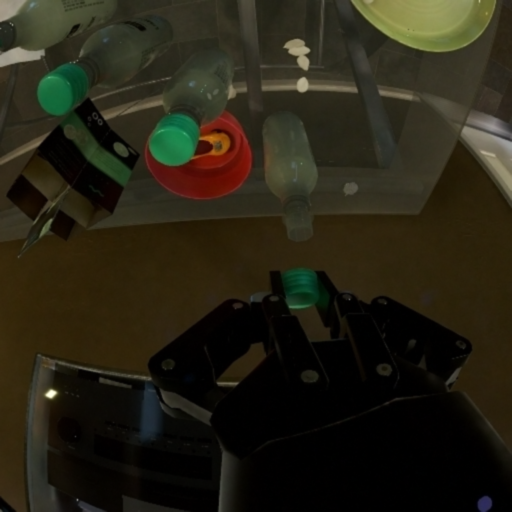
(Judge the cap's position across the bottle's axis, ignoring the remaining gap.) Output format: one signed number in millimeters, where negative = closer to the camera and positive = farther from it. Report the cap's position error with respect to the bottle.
-3
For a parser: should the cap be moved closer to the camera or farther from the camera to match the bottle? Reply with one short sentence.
It should be moved farther from the camera.
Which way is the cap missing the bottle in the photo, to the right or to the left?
It's missing it to the left.
